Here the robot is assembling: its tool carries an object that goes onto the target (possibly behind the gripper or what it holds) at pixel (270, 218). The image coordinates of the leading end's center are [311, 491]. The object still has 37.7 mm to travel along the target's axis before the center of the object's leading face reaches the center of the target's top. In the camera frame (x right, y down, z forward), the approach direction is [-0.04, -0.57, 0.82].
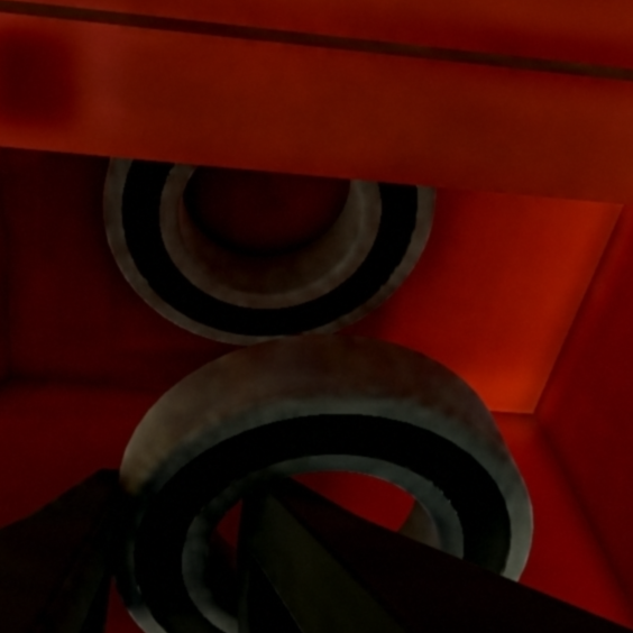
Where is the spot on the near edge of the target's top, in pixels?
[247, 53]

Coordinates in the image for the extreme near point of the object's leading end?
[289, 332]

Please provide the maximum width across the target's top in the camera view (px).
338

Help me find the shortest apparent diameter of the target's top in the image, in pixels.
290

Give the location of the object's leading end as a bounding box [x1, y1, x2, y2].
[118, 330, 503, 619]

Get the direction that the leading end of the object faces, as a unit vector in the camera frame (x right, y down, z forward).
[-0.04, -0.50, 0.86]

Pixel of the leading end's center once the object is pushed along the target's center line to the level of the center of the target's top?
[288, 332]

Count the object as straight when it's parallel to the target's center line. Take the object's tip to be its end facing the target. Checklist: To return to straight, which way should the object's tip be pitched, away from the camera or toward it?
The tip should be pitched 5° toward the camera.

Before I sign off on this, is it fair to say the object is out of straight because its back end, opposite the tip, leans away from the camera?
No

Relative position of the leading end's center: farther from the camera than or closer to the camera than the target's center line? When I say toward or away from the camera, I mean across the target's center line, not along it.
farther

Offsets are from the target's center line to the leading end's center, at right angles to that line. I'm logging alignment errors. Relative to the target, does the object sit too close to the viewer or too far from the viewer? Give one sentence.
It sits too far from the viewer.

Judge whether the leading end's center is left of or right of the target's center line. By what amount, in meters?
0.000 m
